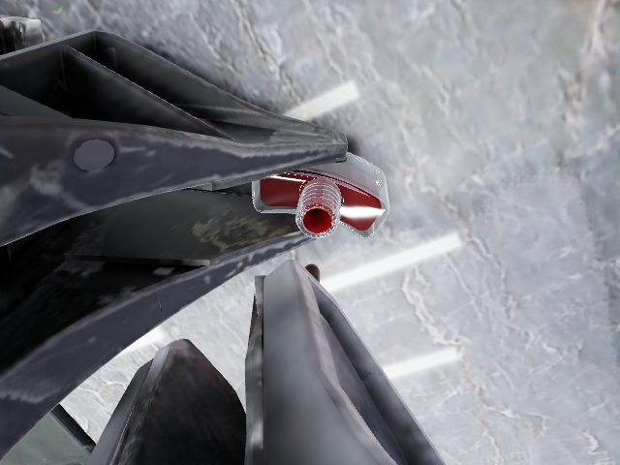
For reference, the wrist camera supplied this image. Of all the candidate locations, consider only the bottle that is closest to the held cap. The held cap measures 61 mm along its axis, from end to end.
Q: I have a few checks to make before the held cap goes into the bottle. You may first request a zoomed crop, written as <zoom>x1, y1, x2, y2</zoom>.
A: <zoom>270, 190, 390, 310</zoom>
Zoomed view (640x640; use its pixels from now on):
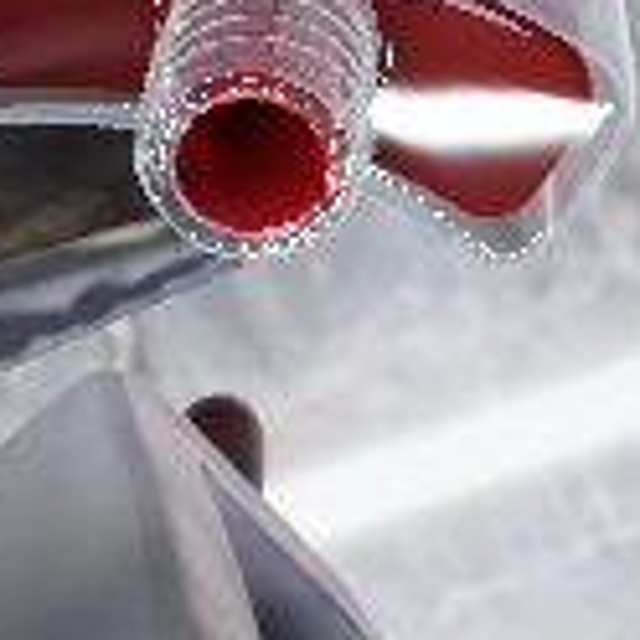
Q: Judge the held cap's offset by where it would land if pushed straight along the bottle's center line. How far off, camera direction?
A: 1.9 mm too far from the camera.
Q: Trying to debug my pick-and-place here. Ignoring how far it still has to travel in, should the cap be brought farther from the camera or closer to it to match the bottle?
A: Closer
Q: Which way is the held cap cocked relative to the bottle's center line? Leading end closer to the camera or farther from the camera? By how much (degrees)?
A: Unclear from this view: somewhere between 14° closer and 20° farther. A closer look or another angle would help.
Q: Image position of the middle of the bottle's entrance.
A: [250, 166]
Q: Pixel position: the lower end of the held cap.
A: [219, 424]
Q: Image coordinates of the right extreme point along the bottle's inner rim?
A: [325, 176]
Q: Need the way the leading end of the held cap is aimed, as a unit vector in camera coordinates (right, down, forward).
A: [-0.02, -0.46, 0.89]
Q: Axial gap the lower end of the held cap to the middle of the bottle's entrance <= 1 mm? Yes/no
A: No
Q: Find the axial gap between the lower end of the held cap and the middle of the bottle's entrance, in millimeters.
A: 20.5
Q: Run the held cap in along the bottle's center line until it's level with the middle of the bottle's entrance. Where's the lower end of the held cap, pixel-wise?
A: [249, 202]
